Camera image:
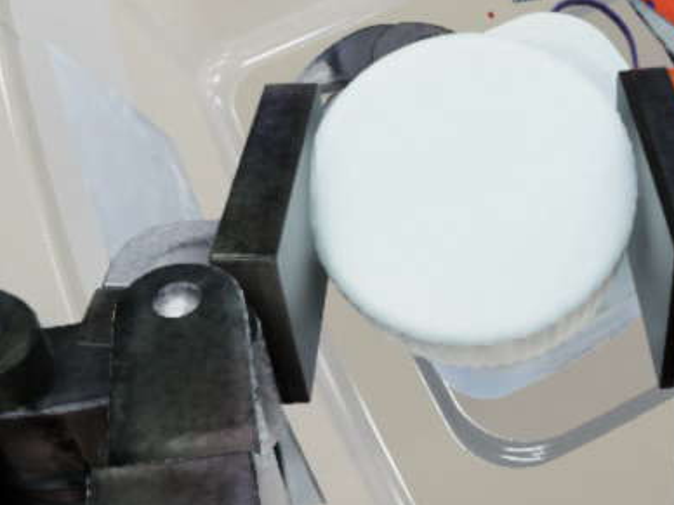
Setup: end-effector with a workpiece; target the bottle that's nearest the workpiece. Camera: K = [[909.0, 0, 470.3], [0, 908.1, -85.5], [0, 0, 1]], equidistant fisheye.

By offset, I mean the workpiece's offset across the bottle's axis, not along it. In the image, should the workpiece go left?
No
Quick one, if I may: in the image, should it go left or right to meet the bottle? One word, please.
right
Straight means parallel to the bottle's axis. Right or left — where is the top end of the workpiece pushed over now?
It is pushed over to the left.
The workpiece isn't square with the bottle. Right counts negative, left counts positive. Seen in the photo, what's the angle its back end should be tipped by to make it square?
-4°
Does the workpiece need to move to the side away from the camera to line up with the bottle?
Yes
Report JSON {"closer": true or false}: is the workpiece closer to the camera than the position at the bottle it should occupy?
{"closer": true}
